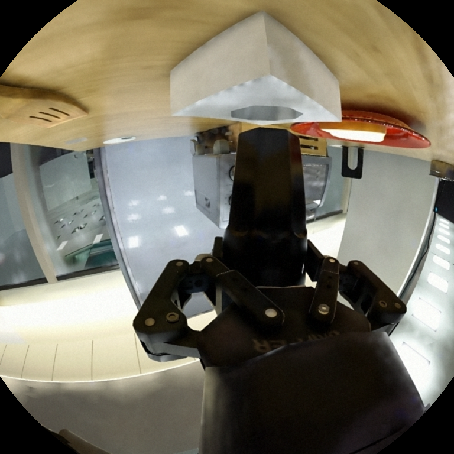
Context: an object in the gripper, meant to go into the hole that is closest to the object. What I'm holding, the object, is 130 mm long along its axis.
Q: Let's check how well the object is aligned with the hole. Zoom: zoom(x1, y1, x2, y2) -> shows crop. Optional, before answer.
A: zoom(140, 100, 380, 340)
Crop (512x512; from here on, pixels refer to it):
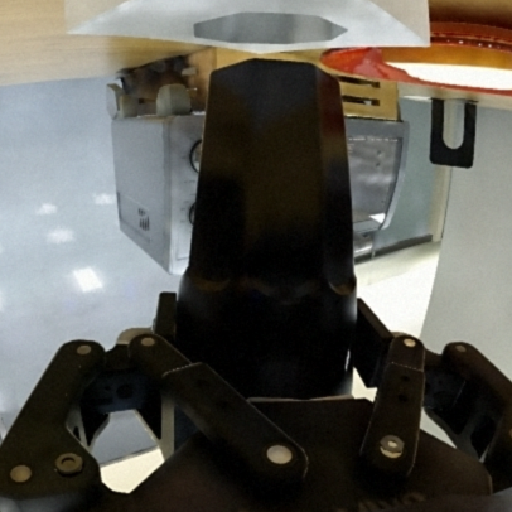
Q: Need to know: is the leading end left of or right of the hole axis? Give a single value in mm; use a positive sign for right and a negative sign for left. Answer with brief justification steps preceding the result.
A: Leading end at [272, 82], hole at [267, 30]
Gap along the axis ≈ 19.6 mm
Pushed straight in, it lands at [271, 35]
Its miss has a component of 2.9 px right
Scale that way ≈ 2.58 px/mm
Offset = 2.9 / 2.58 = 1.1 mm
So: 1.1
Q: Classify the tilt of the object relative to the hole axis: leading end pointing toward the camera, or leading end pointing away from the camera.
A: away
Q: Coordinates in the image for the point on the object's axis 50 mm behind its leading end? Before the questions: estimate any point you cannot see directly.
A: [271, 205]
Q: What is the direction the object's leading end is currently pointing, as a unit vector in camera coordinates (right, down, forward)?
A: [0.03, -0.99, -0.12]
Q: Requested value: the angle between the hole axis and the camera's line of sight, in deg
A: 78°
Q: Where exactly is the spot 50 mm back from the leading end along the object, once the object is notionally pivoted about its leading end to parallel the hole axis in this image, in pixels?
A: [272, 202]
